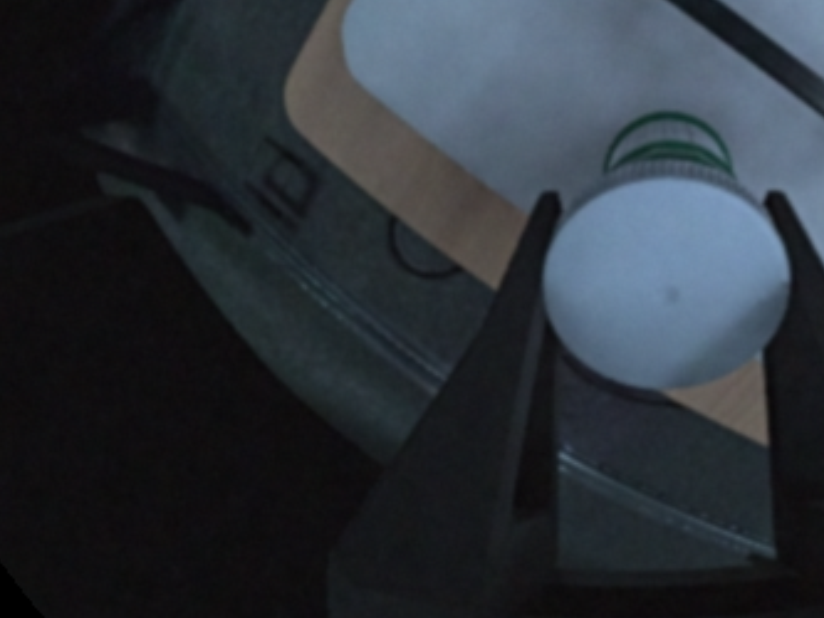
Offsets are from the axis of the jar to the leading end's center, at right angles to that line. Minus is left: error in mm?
-1.6 mm
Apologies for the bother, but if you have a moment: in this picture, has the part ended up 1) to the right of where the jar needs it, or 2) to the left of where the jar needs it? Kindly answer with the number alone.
2
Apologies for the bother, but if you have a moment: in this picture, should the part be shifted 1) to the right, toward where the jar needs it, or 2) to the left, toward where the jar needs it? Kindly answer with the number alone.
1
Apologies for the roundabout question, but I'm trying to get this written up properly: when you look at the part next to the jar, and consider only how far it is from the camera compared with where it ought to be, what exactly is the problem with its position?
It's too close to the camera
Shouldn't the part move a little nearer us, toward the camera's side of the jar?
No
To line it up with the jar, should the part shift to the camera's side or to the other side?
the other side
